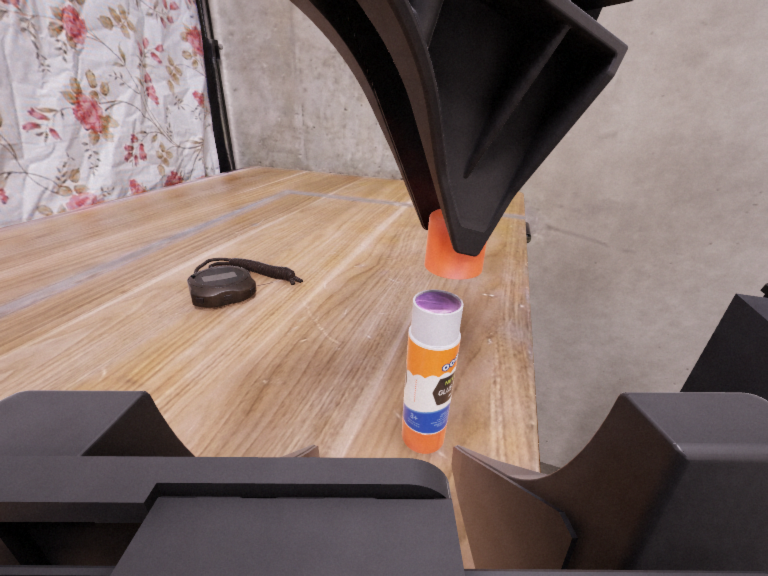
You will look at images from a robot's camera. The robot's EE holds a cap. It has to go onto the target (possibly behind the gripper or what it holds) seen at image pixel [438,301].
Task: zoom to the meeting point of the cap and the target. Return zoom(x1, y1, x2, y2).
zoom(380, 240, 500, 360)
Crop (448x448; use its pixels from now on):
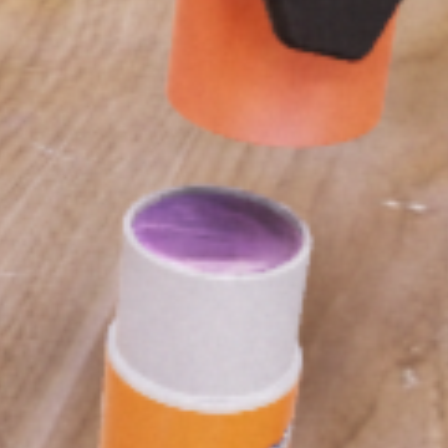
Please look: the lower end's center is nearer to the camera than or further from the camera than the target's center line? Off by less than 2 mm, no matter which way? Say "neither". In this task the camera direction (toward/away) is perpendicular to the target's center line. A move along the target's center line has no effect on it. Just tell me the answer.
Further
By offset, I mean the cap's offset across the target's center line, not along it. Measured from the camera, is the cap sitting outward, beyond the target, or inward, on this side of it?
Outward
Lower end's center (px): x=272, y=98
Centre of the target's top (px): x=217, y=228
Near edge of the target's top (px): x=209, y=277
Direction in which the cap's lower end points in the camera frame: [-0.03, 0.87, 0.49]
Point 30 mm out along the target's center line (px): x=241, y=13
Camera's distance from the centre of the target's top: 17.6 cm
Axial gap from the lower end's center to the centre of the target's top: 17.8 mm
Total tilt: 0.8°
